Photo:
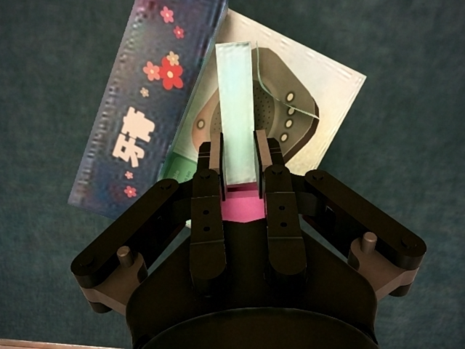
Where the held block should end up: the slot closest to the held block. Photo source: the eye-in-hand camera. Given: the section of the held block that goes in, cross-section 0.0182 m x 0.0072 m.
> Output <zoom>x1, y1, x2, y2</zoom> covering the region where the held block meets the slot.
<zoom>150, 60, 320, 230</zoom>
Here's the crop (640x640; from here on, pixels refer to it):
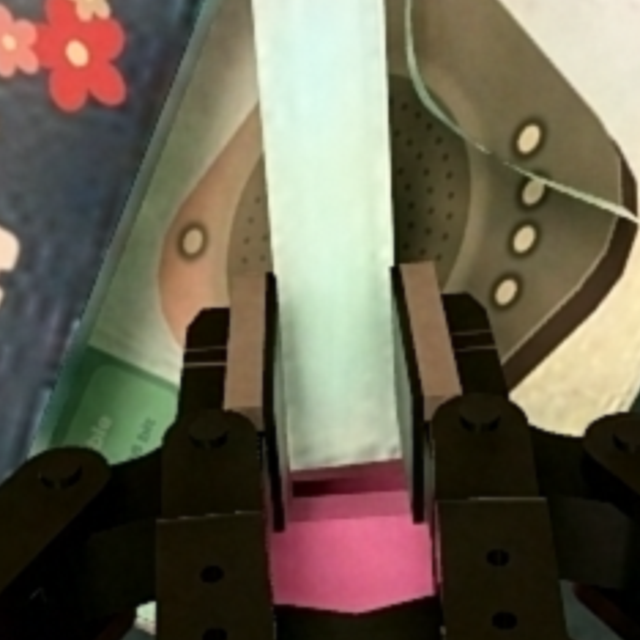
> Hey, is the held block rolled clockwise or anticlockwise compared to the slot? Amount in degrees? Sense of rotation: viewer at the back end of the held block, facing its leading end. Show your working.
Across its leading end, its midline runs from (289, 463) to (399, 454)
Matched to the slot, that would run from (289, 463) to (399, 455)
So it's rolled about 1° anticlockwise
So: Anticlockwise, 1°
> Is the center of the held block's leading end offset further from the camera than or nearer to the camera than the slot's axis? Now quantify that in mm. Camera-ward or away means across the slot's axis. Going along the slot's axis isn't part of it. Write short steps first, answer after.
Leading end at (344, 459), slot at (350, 485)
Gap along the axis ≈ 6.9 mm
Pushed straight in, it lands at (346, 499)
Its miss has a component of 13.9 px nearer to the camera
Scale that way ≈ 1.94 px/mm
Offset = 13.9 / 1.94 = 7.2 mm
So: Nearer, 7.2 mm
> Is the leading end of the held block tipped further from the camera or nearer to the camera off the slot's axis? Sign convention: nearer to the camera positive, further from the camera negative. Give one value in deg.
-6
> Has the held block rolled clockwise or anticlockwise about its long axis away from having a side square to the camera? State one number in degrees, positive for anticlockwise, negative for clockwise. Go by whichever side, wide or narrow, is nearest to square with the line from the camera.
+2
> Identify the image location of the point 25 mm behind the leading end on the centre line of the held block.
(334, 310)
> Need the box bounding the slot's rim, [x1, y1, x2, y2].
[291, 473, 410, 498]
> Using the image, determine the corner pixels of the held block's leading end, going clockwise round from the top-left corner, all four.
(289, 455), (397, 446), (401, 463), (289, 472)
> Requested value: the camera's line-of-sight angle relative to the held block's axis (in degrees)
67°
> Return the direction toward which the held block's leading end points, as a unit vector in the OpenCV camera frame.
[0.07, 0.93, 0.37]
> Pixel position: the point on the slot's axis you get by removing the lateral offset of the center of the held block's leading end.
(347, 446)
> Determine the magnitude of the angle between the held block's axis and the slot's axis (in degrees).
6°
